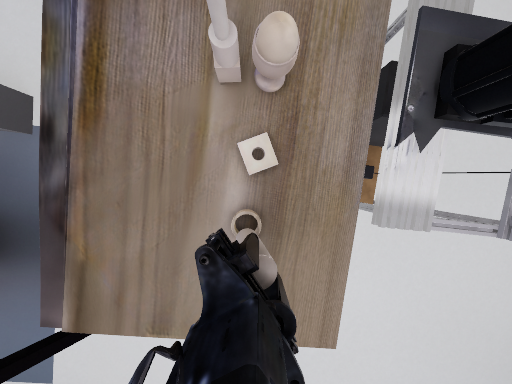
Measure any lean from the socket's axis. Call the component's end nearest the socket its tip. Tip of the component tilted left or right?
Left

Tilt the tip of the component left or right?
Right

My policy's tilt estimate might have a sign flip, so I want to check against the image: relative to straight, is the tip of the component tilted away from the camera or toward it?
The tip is tilted away from the camera.

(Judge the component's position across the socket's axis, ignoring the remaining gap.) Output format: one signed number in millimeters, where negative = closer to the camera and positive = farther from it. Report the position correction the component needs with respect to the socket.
-17
